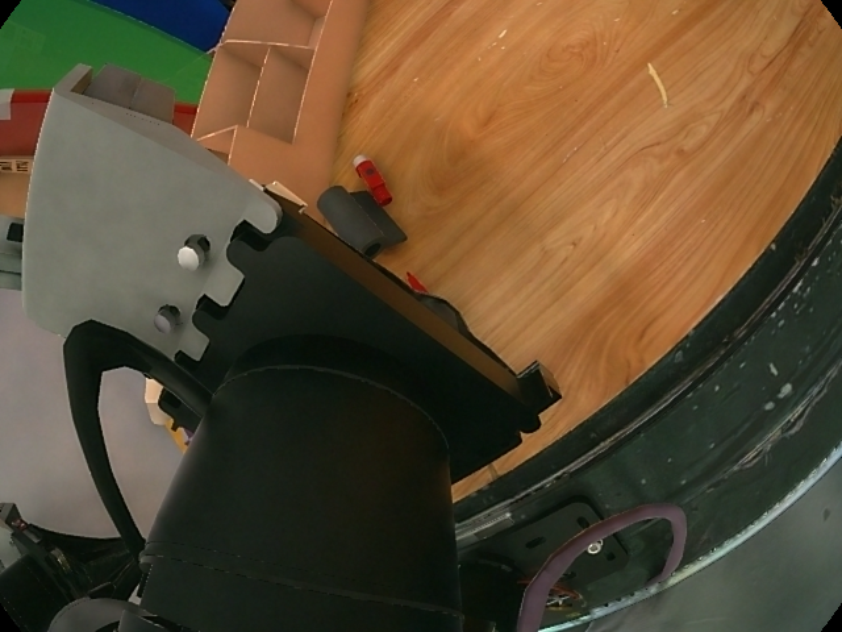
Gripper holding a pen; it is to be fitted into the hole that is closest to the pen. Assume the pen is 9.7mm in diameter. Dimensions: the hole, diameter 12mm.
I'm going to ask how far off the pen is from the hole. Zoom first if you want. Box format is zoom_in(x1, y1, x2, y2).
zoom_in(310, 200, 450, 340)
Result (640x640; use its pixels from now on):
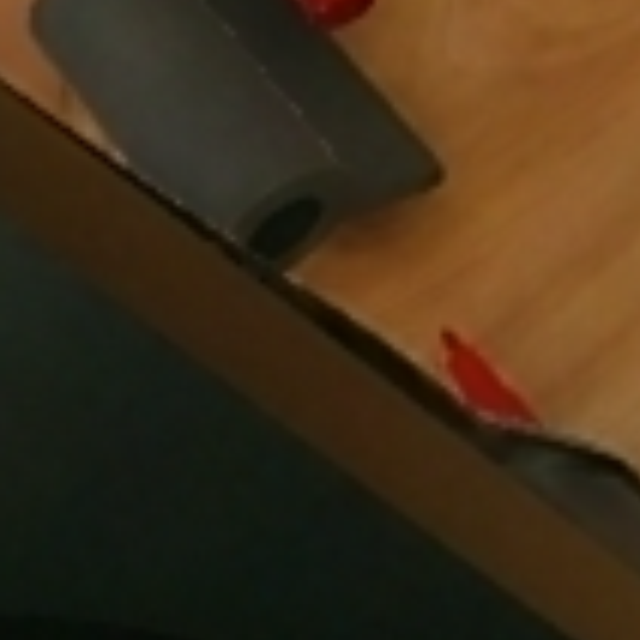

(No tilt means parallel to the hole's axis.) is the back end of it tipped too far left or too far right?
left

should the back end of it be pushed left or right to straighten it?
right

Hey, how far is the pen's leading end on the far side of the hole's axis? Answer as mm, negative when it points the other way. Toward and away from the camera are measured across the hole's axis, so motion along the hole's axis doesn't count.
1.8

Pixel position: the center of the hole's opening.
(284, 229)

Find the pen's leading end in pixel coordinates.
(444, 329)

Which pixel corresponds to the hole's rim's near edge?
(270, 214)

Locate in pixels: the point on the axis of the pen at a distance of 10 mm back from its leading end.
(480, 386)

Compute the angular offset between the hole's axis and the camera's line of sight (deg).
64°

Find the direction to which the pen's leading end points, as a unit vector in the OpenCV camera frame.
[-0.46, -0.76, 0.46]

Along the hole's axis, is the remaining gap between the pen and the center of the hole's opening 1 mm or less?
No

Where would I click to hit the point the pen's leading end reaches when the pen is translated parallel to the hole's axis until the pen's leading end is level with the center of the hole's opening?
(335, 196)

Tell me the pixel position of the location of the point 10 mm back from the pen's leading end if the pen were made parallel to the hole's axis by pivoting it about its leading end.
(493, 389)
